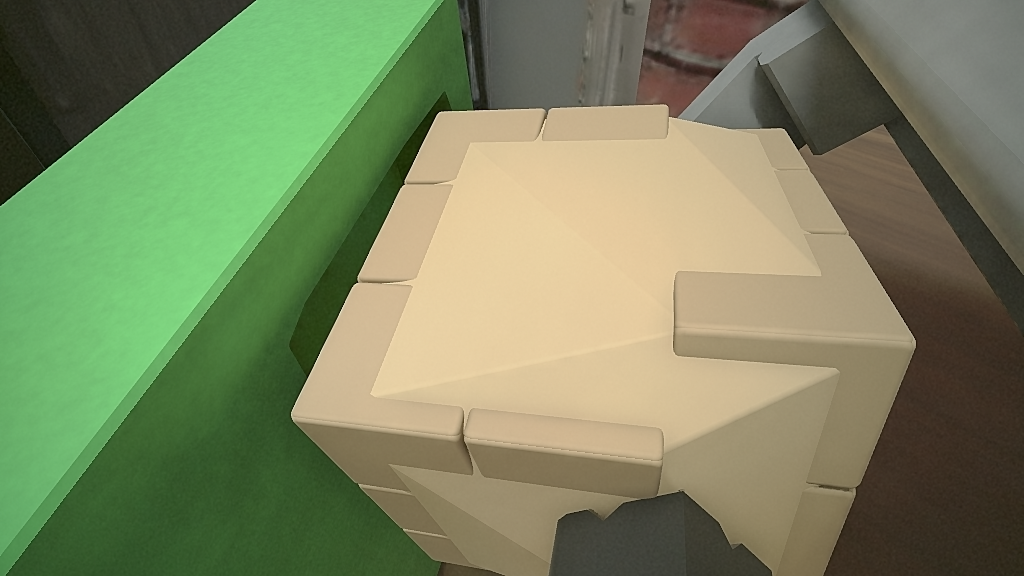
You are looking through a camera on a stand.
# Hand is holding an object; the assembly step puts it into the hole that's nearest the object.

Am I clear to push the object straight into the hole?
Not yet. Swing the object's back end 6° toward the bottom of the picture, pivoting on its leading end. Shift the object 0.0066 m toward the top of the picture and 0.0103 m to the far side. Then push it straight in.
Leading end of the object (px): (434, 344)
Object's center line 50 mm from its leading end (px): (752, 369)
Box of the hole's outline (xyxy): [276, 78, 484, 509]
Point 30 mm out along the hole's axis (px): (576, 331)
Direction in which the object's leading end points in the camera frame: [-0.97, -0.05, 0.24]
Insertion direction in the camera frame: [-0.96, -0.15, 0.22]
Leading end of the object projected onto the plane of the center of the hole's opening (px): (392, 336)
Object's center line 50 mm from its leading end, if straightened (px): (747, 403)
